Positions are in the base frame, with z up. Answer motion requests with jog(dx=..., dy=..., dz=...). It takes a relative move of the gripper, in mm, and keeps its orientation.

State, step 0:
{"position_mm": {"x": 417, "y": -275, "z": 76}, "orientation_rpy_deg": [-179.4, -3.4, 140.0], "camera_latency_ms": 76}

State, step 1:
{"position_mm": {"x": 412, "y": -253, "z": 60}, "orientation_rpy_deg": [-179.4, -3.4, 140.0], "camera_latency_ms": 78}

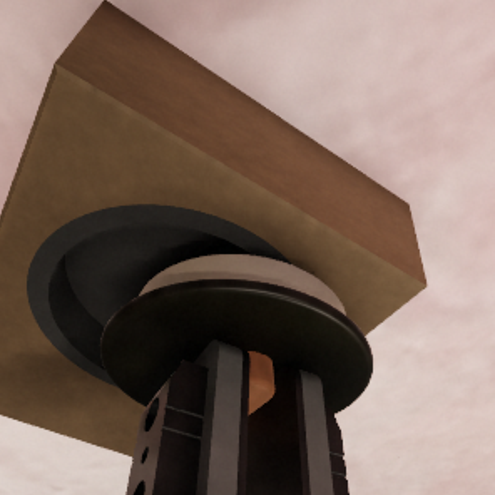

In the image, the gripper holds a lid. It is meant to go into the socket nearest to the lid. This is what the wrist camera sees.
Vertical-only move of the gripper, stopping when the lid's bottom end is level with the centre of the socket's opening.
jog(dx=0, dy=0, dz=-4)
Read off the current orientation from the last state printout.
[-179.4, -3.4, 140.0]
